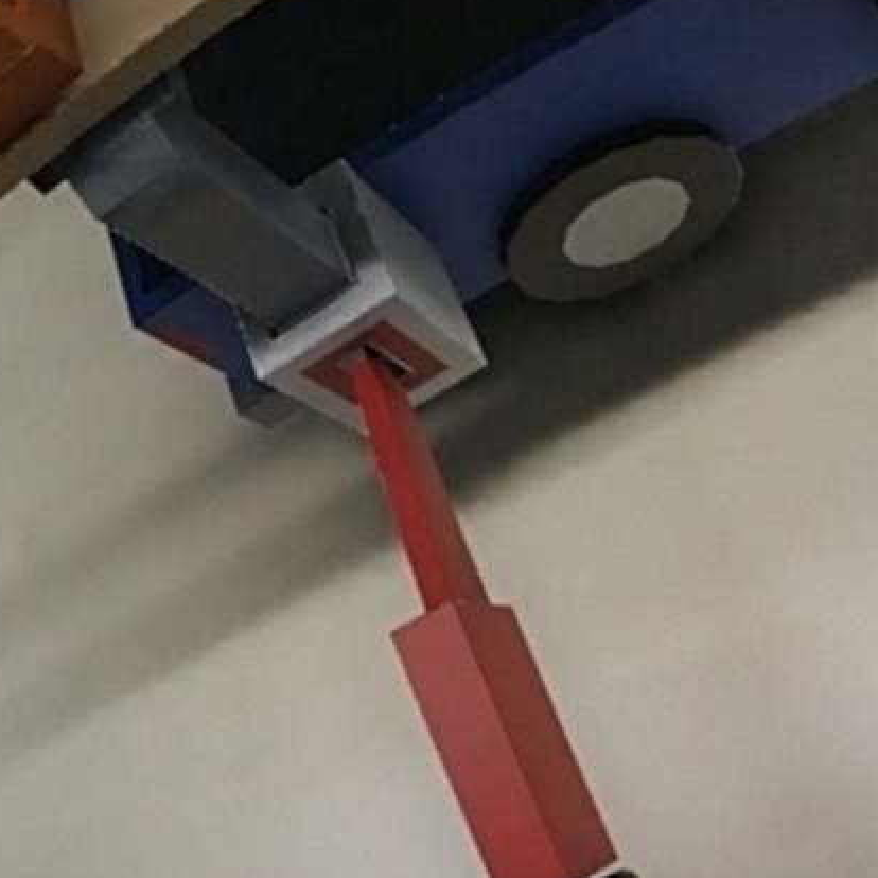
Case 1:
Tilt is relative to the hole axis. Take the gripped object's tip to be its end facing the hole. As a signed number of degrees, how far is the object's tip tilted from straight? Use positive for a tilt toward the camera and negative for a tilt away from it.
+5°

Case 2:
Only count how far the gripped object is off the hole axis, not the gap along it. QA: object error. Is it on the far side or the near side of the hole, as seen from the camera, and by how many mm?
Near side, 6.4 mm

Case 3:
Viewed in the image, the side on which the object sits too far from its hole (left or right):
Left

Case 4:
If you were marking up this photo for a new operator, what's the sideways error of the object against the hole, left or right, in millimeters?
Left, 0.8 mm
